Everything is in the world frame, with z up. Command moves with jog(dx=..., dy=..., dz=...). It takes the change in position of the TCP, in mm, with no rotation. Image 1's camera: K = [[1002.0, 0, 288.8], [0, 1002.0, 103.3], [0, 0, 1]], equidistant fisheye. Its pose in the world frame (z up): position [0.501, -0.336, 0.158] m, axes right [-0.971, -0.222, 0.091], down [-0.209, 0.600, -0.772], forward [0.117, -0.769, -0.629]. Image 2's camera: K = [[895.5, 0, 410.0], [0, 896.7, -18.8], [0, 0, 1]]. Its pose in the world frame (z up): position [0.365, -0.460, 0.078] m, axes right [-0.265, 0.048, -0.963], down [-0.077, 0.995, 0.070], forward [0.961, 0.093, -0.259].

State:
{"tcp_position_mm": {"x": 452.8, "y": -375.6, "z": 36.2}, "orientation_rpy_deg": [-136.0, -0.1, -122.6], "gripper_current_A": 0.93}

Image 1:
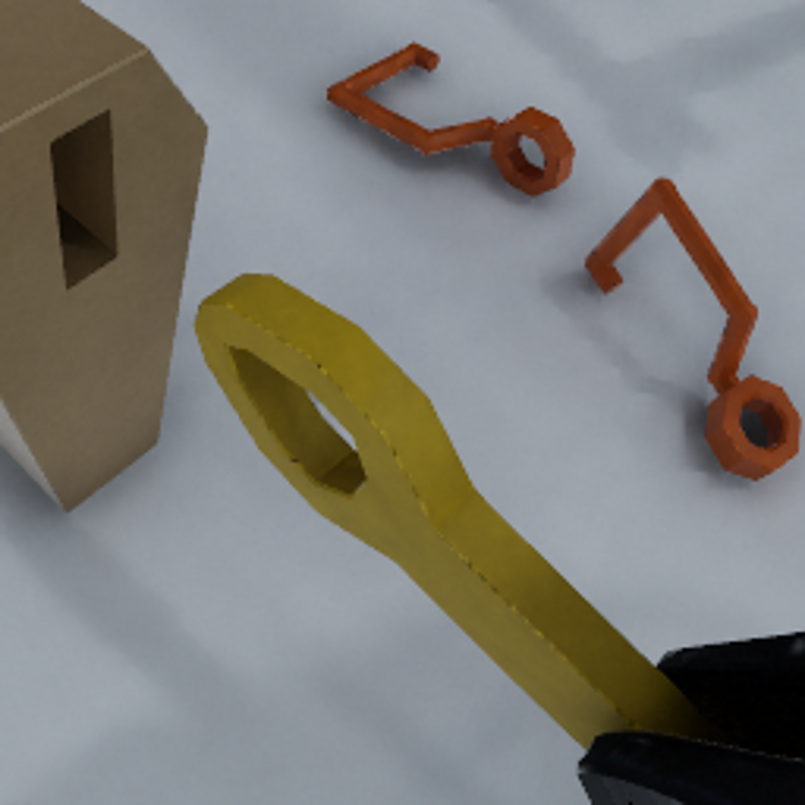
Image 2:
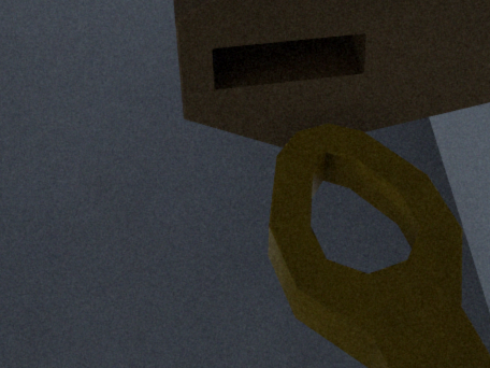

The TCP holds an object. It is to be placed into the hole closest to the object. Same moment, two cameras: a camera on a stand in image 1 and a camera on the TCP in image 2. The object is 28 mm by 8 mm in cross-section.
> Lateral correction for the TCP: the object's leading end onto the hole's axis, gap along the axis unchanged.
jog(dx=0.9, dy=1.6, dz=-0.1)

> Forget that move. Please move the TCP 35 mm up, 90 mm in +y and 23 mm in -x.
jog(dx=-23.0, dy=90.0, dz=35.0)
